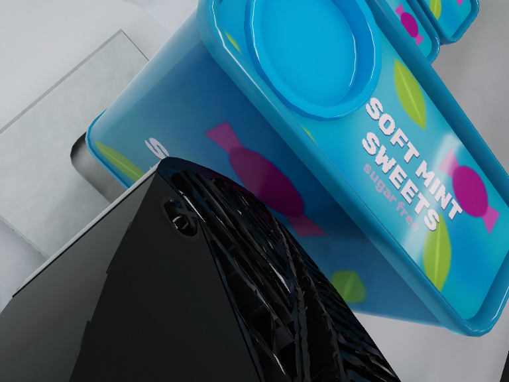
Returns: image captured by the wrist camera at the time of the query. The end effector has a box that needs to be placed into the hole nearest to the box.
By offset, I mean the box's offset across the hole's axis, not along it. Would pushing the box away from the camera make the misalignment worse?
No

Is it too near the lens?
Yes

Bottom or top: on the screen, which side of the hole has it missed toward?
top

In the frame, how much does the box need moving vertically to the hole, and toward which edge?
1 mm, toward the bottom edge

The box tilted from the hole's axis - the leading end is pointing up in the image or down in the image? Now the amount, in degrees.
4 degrees down

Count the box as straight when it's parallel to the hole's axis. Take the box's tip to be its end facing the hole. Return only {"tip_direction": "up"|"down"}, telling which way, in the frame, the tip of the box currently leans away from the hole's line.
{"tip_direction": "down"}

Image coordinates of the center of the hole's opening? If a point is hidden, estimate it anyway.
(169, 196)

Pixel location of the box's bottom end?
(197, 192)

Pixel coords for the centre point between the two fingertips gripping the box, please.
(250, 223)

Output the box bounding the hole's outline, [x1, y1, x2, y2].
[60, 92, 258, 294]

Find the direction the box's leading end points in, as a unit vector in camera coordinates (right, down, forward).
[-0.49, 0.11, 0.87]

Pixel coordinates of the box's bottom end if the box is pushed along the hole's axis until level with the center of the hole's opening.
(158, 195)
